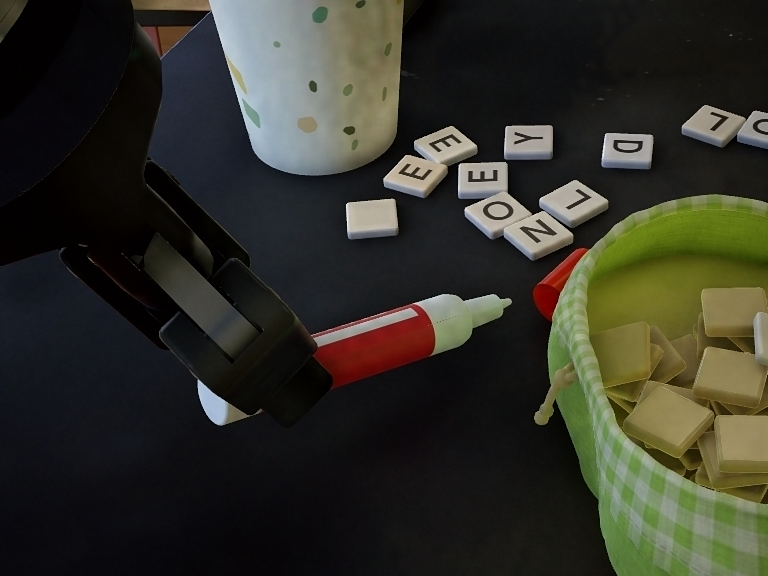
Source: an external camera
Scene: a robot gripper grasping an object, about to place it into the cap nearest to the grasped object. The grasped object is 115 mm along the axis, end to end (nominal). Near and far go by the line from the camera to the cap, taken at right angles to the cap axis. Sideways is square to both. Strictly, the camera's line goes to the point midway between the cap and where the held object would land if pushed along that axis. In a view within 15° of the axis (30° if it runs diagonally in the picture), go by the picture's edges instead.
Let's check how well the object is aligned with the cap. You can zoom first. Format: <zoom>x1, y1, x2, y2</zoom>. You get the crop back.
<zoom>430, 180, 620, 370</zoom>
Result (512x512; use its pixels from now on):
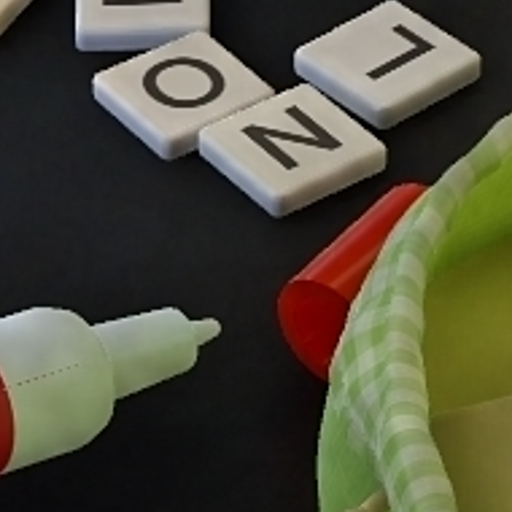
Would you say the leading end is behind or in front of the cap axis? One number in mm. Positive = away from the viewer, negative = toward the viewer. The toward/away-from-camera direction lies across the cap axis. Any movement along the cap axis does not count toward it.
+3.8
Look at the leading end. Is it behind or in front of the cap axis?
Behind
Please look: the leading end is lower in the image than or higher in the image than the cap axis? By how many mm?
9.3 mm higher
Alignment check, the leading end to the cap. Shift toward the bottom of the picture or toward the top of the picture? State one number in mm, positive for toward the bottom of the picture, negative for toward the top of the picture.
+9.3
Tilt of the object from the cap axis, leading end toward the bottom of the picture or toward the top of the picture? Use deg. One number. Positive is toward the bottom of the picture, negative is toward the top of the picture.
+16
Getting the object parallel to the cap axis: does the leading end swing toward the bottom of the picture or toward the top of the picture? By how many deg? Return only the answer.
16° up
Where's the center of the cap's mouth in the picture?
(327, 334)
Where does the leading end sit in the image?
(216, 326)
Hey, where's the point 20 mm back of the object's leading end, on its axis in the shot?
(89, 367)
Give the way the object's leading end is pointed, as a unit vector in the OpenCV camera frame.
[0.82, -0.24, 0.52]
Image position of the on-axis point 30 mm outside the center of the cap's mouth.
(170, 460)
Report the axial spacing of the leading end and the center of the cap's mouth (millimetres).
9.7
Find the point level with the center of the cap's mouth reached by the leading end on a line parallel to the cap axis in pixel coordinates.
(266, 287)
